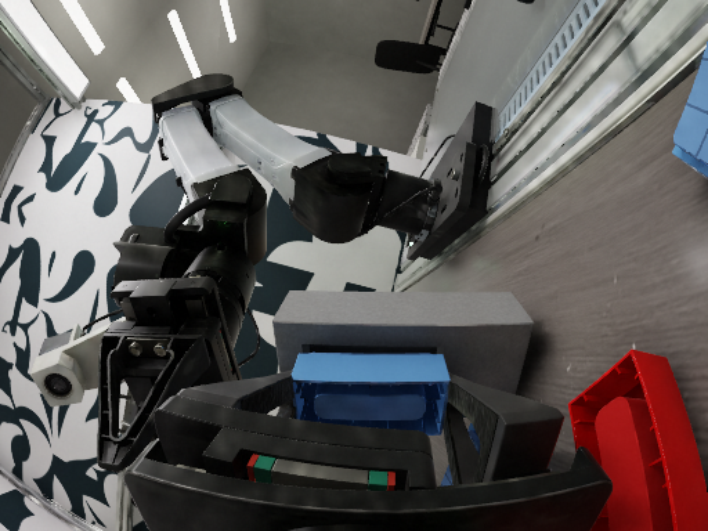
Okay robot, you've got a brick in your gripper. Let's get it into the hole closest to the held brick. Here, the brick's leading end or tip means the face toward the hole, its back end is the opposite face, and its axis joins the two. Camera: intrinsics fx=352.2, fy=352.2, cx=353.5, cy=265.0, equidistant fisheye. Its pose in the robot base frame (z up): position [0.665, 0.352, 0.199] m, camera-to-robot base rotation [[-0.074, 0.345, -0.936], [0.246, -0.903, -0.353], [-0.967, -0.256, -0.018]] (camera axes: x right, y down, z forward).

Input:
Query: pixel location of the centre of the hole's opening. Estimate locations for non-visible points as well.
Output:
(371, 375)

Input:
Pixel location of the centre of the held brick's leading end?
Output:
(370, 376)

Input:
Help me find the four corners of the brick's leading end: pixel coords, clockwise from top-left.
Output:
(306, 351), (435, 352), (430, 396), (311, 395)

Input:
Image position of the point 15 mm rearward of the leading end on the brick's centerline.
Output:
(370, 396)

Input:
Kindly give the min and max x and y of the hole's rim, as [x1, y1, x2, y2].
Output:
[301, 343, 443, 400]

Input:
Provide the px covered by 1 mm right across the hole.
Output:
2.1

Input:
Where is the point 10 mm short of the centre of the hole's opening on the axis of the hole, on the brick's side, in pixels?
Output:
(371, 388)

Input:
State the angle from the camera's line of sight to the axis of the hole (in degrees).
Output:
38

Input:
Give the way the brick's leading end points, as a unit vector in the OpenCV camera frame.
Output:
[0.06, -0.33, 0.94]

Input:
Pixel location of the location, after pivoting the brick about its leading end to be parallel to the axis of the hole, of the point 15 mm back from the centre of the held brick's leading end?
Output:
(369, 396)

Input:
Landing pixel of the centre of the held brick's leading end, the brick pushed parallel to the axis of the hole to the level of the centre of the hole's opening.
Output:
(371, 371)

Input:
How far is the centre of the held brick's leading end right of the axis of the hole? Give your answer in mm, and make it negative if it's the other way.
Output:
-0.5

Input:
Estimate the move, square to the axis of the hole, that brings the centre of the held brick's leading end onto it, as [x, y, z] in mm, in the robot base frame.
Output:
[0.0, -2.1, -1.0]

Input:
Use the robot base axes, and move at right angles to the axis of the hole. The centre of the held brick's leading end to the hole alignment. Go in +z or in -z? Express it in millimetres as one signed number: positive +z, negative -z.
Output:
-1.0

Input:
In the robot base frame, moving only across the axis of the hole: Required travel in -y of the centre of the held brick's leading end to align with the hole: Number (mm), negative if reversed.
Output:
2.1

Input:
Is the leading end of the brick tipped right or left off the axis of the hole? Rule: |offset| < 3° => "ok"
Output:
ok

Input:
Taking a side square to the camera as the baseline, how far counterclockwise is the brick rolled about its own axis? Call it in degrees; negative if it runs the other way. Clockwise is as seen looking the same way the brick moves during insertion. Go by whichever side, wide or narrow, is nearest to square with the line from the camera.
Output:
1

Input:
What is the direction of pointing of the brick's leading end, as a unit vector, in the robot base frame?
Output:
[-1.00, -0.02, 0.01]

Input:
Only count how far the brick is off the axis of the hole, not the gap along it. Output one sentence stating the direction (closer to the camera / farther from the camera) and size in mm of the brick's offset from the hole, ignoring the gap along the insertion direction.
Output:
The brick is 2.3 mm closer to the camera.

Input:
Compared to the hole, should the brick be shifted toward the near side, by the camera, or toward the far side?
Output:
Toward the far side, 2.3 mm.

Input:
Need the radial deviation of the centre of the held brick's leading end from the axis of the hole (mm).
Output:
2.3
